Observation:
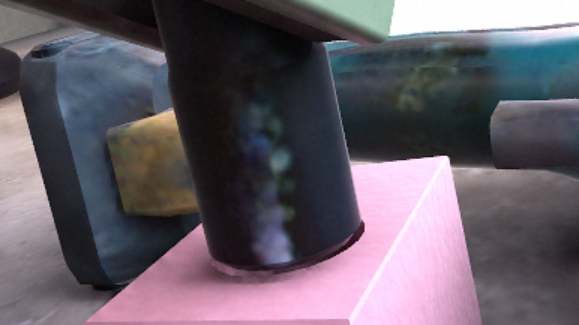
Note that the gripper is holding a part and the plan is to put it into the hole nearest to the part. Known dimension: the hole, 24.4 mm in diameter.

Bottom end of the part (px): [286, 241]
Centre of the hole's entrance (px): [287, 240]
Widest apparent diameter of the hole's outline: 158 px
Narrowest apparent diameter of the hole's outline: 56 px
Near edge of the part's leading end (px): [293, 270]
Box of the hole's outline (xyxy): [212, 210, 365, 276]
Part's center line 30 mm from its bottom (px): [242, 48]
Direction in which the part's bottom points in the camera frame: [0.22, 0.96, 0.19]
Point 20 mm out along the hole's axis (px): [257, 119]
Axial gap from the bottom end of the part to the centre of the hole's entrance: 1.2 mm
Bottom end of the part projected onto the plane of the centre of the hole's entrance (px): [288, 249]
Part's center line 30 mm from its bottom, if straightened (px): [237, 50]
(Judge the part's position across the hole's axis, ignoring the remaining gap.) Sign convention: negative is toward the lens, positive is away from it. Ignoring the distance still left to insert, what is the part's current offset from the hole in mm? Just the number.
-3.5
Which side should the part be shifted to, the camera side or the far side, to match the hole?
The far side, 3.5 mm.
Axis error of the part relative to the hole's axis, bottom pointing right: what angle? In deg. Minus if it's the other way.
-1
